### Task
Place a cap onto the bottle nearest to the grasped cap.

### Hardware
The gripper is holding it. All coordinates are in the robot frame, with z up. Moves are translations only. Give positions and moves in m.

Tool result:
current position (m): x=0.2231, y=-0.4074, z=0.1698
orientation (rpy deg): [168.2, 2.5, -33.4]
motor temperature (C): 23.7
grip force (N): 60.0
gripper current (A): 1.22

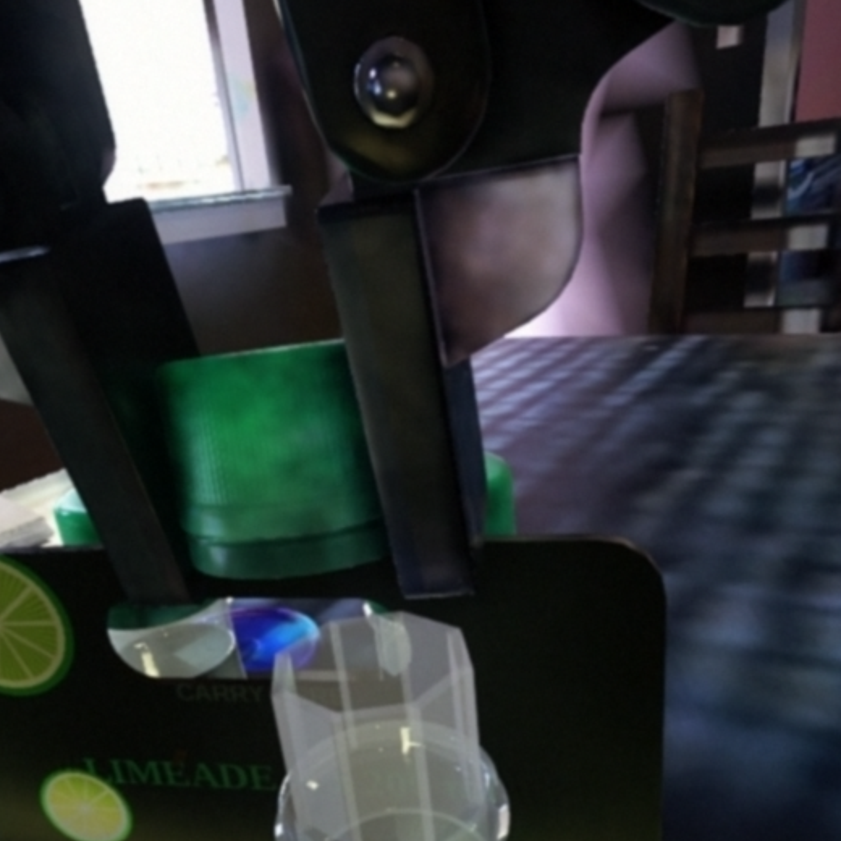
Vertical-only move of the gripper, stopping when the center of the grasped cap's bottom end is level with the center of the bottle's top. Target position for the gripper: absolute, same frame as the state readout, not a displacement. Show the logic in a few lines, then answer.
Now at x=0.2231, y=-0.4074, z=0.1698
Move by x=0.0000, y=0.0000, z=-0.0087
x: 0.2231 + 0.0000 = 0.2231
y: -0.4074 + 0.0000 = -0.4074
z: 0.1698 - 0.0087 = 0.1611
=> x=0.2231, y=-0.4074, z=0.1611
